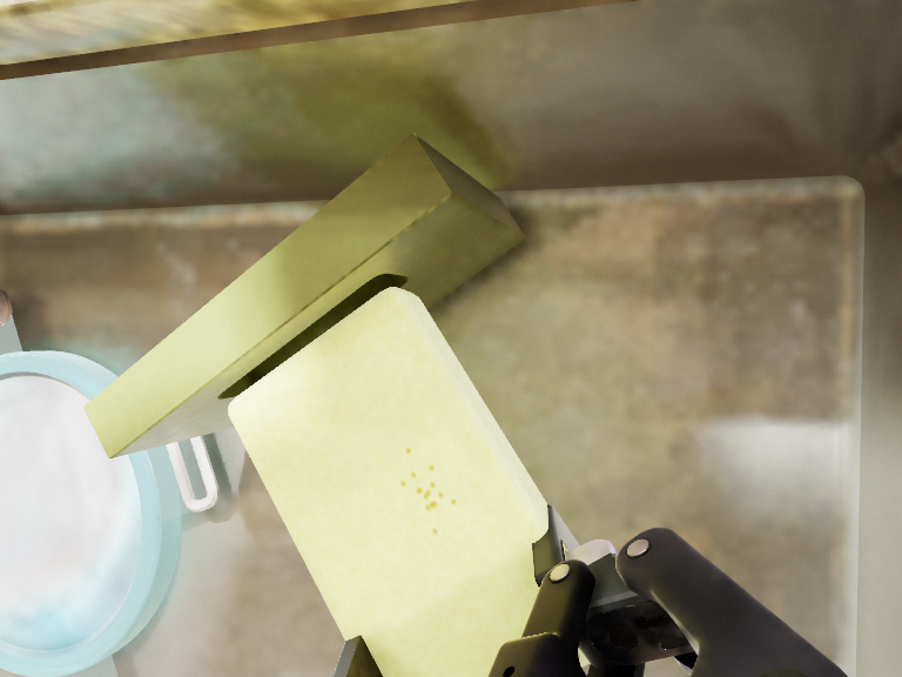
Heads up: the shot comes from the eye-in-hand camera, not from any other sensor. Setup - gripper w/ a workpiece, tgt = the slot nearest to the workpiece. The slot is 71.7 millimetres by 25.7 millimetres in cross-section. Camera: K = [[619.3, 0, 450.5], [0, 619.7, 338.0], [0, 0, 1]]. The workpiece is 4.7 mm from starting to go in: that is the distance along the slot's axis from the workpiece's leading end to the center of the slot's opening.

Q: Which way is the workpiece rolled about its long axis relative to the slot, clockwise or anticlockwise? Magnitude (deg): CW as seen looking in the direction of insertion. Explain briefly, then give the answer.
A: Across its leading end, its midline runs from (241, 402) to (401, 286)
Matched to the slot, that would run from (246, 401) to (398, 285)
So it's rolled about 4° clockwise
So: clockwise, 4°
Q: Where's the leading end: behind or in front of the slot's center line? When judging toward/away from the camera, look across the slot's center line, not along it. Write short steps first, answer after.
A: Leading end at (318, 346), slot at (313, 338)
Gap along the axis ≈ 4.7 mm
Pushed straight in, it lands at (311, 333)
Its miss has a component of 5.5 px toward the viewer
Scale that way ≈ 0.84 px/mm
Offset = 5.5 / 0.84 = 6.5 mm
So: in front
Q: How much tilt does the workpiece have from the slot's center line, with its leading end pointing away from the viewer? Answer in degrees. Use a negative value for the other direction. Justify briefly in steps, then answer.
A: If it were straight, the workpiece would be seen about 76° from end-on
It's seen about 73° from end-on
Its tail end leans 76 - 73 = 3° toward the viewer, so its leading end points away from the viewer
So: 3
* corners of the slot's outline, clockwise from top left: (210, 401), (379, 272), (413, 277), (260, 392)
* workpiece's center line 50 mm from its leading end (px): (398, 487)
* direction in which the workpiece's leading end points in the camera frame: [-0.52, -0.83, 0.21]
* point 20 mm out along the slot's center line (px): (344, 391)
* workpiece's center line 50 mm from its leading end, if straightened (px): (401, 486)
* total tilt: 3°
